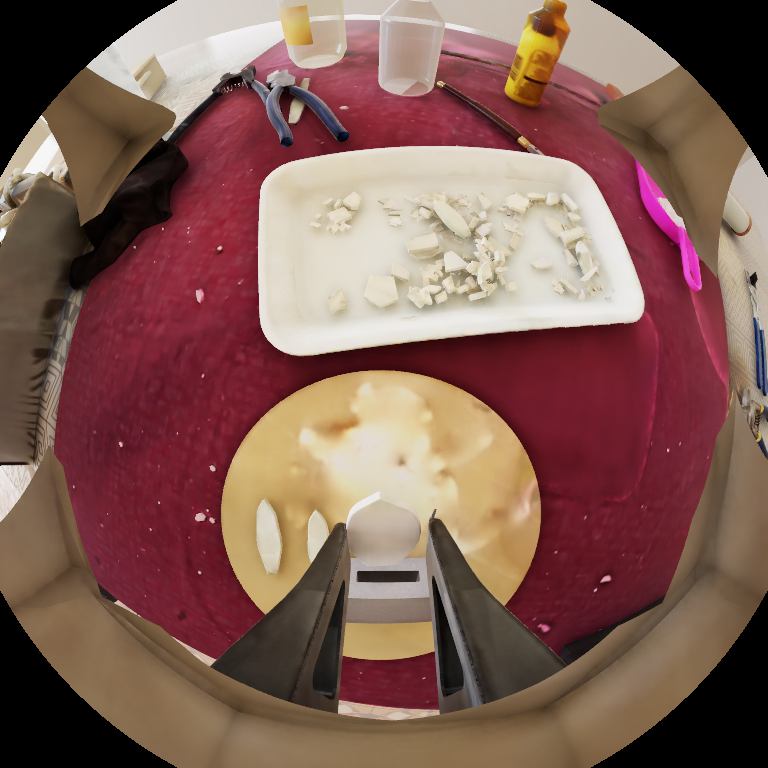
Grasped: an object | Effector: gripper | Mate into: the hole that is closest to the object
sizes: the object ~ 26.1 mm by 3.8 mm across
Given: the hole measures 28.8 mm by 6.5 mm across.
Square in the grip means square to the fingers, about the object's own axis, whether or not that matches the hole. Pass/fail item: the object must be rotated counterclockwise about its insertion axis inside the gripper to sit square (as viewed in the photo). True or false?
False
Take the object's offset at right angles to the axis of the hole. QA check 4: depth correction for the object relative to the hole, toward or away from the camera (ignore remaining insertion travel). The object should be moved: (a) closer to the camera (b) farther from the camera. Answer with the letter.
b
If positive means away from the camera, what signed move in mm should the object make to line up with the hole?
+5.2 mm
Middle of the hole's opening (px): (388,576)
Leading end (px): (380,563)
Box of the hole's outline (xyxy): [356, 570, 420, 582]
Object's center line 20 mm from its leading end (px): (381,535)
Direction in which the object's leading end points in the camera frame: [-0.03, 0.90, 0.43]
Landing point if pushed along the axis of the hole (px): (379,585)
